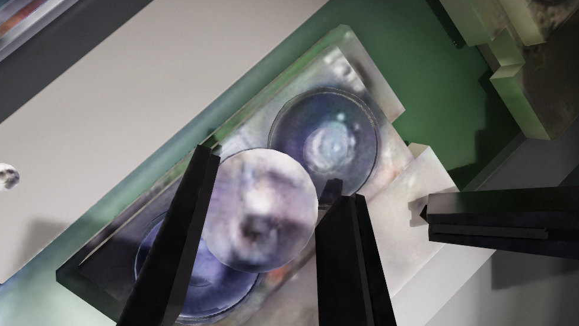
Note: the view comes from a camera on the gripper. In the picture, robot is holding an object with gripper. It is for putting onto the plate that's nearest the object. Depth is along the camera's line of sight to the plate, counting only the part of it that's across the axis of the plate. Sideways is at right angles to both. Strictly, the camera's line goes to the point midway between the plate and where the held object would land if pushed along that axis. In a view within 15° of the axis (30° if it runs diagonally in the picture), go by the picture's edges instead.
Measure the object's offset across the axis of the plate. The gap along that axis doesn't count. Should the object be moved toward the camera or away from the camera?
away from the camera
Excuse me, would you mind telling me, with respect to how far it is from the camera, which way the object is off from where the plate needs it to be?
Too near the camera
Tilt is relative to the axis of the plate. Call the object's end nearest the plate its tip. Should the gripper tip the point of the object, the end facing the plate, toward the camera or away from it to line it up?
Toward the camera
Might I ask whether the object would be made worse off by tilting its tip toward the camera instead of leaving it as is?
No
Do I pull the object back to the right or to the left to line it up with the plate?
right
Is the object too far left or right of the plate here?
left
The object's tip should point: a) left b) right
b
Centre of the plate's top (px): (267, 207)
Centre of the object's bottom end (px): (262, 209)
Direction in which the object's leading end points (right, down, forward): [-0.37, 0.07, 0.93]
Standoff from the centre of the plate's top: 7.7 mm
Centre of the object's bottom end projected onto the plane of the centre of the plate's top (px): (259, 203)
